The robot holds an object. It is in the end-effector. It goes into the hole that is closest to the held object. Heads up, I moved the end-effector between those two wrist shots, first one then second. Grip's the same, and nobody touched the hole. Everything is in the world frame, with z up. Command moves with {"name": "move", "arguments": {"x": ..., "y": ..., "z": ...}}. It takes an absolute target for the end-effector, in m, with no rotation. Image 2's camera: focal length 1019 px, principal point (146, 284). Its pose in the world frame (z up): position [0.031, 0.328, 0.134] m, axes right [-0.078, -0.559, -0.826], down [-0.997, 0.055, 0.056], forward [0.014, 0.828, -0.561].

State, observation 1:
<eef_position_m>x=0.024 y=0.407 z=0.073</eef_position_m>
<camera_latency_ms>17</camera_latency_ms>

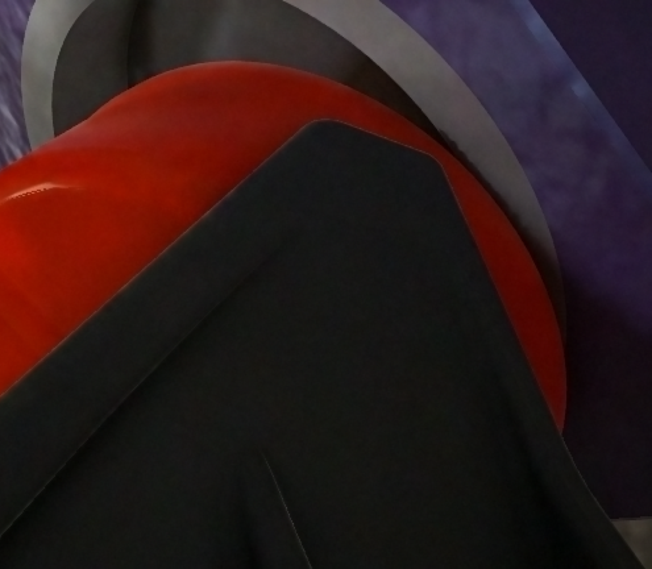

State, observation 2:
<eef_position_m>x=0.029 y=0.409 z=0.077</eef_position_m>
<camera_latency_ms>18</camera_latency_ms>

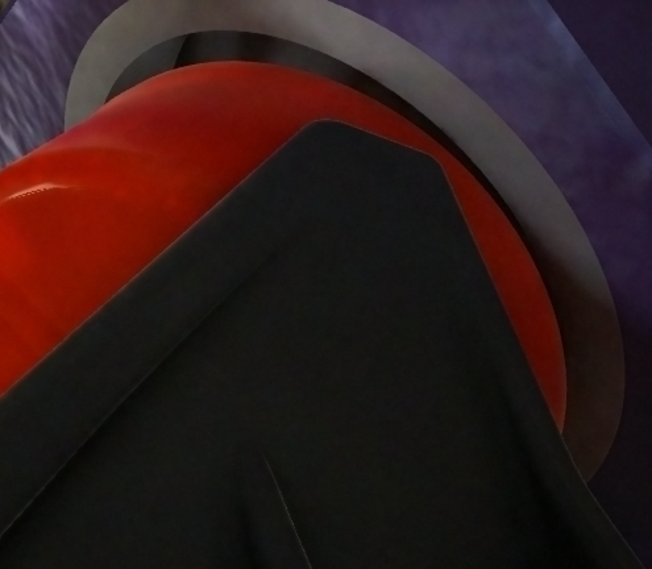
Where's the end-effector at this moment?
x=0.029 y=0.409 z=0.077

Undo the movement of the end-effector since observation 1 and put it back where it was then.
{"name": "move", "arguments": {"x": 0.024, "y": 0.407, "z": 0.073}}

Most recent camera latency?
18 ms

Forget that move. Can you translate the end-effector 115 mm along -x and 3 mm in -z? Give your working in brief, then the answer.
Now at x=0.029 y=0.409 z=0.077
Move by x=-0.115 y=0.000 z=-0.003
x: 0.029 - 0.115 = -0.086
y: 0.409 + 0.000 = 0.409
z: 0.077 - 0.003 = 0.074
Answer: {"name": "move", "arguments": {"x": -0.086, "y": 0.409, "z": 0.074}}
